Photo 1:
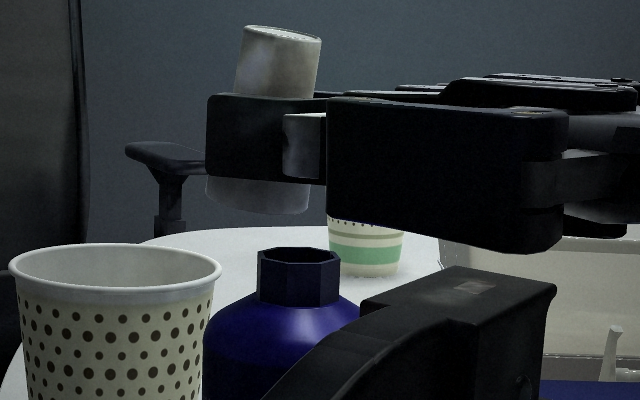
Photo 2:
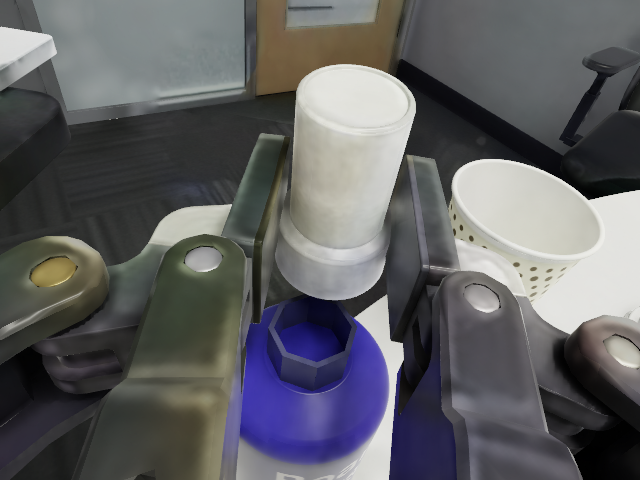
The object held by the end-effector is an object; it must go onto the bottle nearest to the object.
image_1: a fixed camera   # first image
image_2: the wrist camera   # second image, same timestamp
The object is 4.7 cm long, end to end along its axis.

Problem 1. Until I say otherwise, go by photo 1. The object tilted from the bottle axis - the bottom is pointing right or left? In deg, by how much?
left, 7°
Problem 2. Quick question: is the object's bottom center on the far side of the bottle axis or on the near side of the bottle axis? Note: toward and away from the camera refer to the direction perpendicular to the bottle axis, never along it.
far side
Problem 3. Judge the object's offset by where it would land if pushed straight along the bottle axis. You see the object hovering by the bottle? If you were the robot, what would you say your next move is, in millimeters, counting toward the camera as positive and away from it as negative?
+7.5 mm
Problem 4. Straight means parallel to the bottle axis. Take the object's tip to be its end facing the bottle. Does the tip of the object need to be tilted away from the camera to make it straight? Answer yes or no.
no
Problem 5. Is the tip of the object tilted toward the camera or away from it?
away
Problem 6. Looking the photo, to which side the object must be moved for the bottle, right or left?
Right
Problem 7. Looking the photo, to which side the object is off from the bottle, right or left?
Left
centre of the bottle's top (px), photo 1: [298, 255]
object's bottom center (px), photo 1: [256, 200]
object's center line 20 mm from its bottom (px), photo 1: [267, 130]
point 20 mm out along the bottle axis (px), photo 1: [301, 182]
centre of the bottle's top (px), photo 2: [313, 327]
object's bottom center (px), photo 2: [329, 253]
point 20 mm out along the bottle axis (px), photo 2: [322, 275]
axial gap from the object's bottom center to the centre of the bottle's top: 13.5 mm
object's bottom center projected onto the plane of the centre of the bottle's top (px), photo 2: [323, 286]
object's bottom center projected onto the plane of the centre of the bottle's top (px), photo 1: [254, 247]
